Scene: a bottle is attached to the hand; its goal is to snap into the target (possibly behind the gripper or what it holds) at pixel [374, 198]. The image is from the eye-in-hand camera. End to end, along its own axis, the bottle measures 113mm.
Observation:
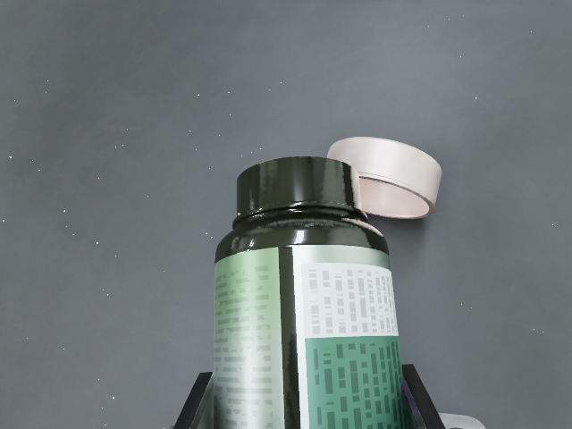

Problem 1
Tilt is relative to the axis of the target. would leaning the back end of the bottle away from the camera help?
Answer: yes
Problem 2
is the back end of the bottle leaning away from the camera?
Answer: no
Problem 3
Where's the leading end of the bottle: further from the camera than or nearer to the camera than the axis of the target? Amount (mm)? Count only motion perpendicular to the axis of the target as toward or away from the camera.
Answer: nearer, 30.4 mm
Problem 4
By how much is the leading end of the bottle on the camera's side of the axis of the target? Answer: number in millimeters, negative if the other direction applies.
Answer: 30.4
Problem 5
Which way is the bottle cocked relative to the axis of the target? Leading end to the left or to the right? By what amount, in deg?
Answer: left, 18.8 degrees
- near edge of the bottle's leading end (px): (296, 155)
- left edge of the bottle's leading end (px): (237, 184)
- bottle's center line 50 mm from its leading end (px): (304, 311)
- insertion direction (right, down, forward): [0.28, -0.94, 0.22]
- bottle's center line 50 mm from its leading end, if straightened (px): (260, 306)
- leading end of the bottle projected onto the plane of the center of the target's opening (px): (304, 156)
